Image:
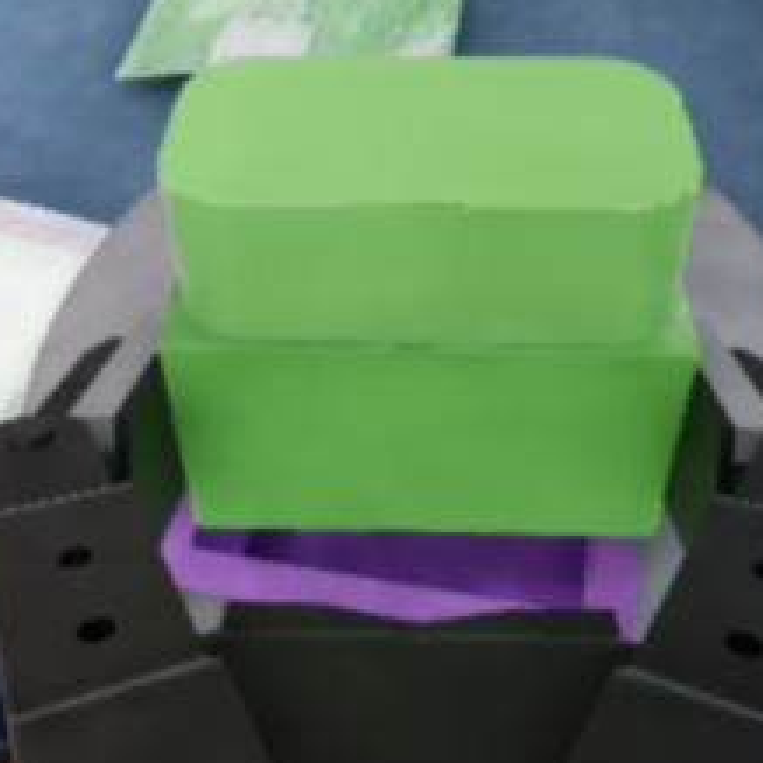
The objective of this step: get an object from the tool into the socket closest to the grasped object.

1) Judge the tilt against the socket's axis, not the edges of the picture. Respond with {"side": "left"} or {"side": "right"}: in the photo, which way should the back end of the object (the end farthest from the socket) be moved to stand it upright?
{"side": "left"}
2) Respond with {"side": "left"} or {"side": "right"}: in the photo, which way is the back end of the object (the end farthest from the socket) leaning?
{"side": "right"}
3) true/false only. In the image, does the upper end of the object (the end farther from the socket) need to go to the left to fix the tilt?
true
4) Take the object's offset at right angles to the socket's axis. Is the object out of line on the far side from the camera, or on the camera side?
On the camera side, 4 mm.
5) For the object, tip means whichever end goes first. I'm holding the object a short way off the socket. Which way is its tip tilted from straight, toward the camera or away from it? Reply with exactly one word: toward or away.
toward
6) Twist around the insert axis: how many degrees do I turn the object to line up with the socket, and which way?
9°, clockwise
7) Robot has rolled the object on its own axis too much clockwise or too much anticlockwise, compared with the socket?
anticlockwise
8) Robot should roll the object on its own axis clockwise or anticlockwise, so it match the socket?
clockwise
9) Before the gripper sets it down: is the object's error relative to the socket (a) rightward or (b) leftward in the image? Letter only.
a
